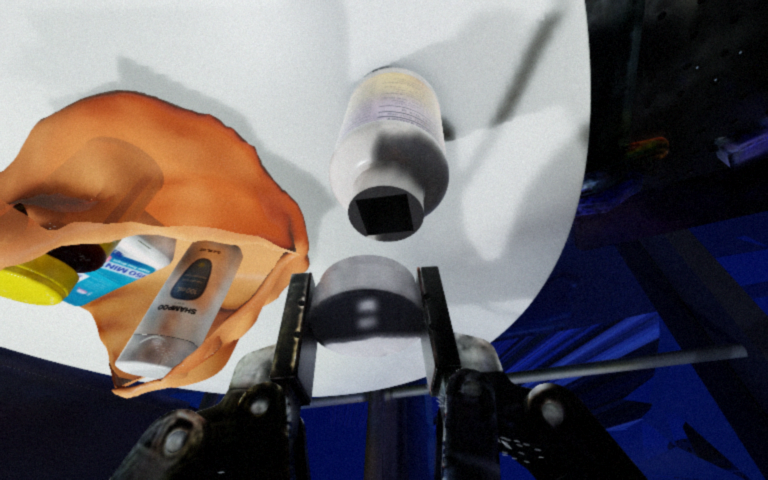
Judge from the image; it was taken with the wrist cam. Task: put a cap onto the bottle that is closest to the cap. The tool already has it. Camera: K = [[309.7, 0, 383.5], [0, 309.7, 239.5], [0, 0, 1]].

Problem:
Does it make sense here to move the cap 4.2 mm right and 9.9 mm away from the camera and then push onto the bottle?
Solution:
No. That move goes the wrong way. Tilt the cap's rear end 4 degrees left and 8 degrees away from the camera, pivoting on its leading end. Shift the cap 4.2 mm right and 9.9 mm towards the camera. Then push it straight on.
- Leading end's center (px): [368, 290]
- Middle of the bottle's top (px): [385, 216]
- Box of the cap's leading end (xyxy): [319, 255, 416, 319]
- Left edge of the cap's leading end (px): [319, 288]
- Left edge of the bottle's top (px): [347, 212]
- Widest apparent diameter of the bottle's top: 76 px
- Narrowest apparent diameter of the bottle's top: 56 px
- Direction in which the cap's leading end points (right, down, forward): [-0.02, -0.64, 0.77]
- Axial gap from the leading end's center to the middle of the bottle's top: 30.8 mm
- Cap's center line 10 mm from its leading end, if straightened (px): [365, 314]
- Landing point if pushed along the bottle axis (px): [374, 231]
